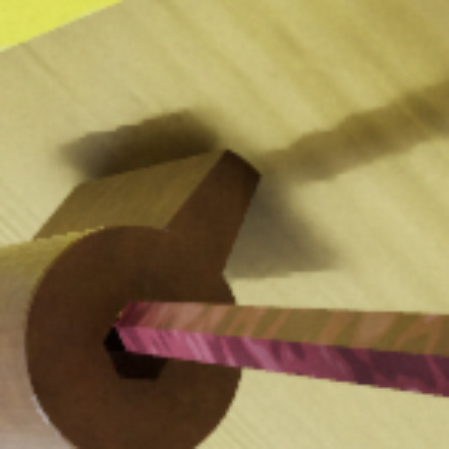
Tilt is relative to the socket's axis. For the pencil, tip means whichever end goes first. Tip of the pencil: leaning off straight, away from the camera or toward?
Away

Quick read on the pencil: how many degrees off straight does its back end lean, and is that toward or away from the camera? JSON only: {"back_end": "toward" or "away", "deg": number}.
{"back_end": "toward", "deg": 12}

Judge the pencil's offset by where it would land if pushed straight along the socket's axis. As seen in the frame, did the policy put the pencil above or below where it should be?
Above

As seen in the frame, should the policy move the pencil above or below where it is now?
Below

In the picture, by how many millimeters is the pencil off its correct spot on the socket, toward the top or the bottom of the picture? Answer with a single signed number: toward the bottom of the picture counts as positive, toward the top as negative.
-2.4 mm

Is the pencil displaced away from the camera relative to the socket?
No

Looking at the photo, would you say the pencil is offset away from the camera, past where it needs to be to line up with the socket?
No

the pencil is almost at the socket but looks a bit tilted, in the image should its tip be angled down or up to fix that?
its tip should be angled down.

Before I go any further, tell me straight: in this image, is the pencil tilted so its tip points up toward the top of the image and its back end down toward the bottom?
Yes
